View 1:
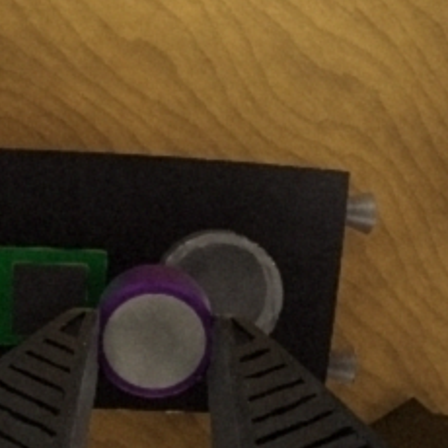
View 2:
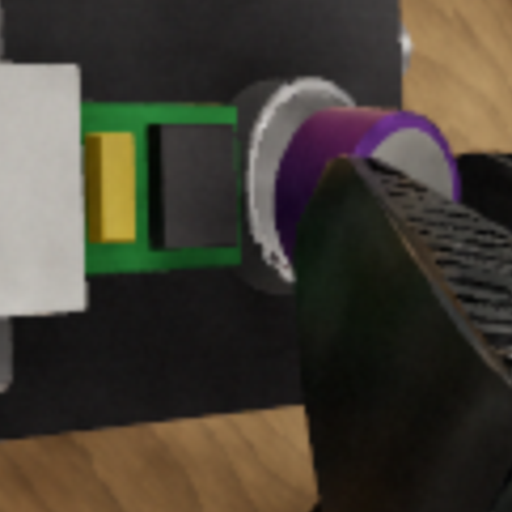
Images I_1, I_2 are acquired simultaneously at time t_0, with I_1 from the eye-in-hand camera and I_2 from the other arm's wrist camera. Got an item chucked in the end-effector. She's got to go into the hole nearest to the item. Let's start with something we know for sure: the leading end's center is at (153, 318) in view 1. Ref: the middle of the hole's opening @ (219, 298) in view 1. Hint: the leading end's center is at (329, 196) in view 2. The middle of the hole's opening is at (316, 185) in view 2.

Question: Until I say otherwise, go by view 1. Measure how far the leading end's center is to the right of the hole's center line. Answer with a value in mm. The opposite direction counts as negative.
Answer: -12

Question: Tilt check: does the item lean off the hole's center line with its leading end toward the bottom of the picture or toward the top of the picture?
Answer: Up

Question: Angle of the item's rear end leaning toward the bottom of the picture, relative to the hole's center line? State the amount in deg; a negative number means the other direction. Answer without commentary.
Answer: 6

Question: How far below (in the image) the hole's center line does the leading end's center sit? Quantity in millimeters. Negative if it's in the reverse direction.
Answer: 1

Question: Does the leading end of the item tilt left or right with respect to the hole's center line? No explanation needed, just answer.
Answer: Right
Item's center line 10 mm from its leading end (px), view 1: (154, 342)
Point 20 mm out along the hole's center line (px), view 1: (241, 328)
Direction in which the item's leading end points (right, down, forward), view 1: [0.01, -0.31, 0.95]
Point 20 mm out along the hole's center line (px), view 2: (469, 179)
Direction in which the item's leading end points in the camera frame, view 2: [-0.70, -0.09, 0.70]
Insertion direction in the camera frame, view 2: [-0.74, 0.01, 0.67]
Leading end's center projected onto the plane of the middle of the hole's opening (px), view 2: (242, 199)
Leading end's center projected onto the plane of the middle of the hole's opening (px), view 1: (149, 302)

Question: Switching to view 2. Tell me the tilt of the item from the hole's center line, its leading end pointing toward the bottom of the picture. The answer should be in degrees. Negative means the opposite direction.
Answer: -6
